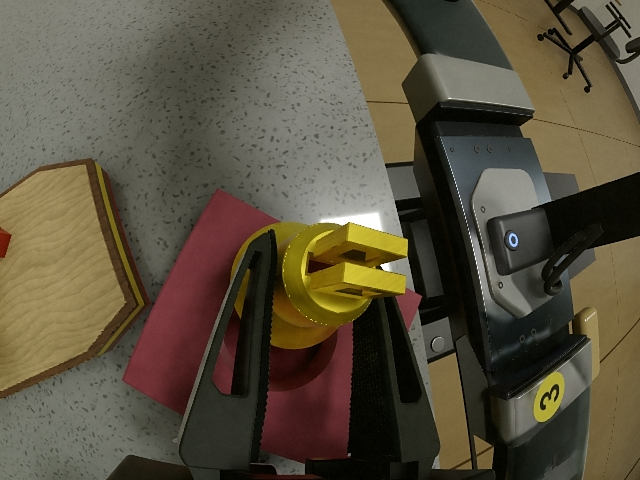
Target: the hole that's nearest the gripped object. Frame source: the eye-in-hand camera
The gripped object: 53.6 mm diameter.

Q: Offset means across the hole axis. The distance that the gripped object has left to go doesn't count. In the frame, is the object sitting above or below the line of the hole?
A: Above
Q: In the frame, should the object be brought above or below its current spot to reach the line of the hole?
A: Below
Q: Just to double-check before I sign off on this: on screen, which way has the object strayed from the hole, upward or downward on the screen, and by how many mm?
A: Upward, 21.6 mm
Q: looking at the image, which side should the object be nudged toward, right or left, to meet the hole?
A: left
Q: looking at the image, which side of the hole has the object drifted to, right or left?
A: right
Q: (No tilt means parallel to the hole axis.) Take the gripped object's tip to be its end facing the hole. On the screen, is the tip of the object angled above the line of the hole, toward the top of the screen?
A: No
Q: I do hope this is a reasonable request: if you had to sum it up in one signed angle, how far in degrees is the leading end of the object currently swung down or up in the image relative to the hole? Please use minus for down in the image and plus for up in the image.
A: -4°
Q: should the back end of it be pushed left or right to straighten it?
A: left
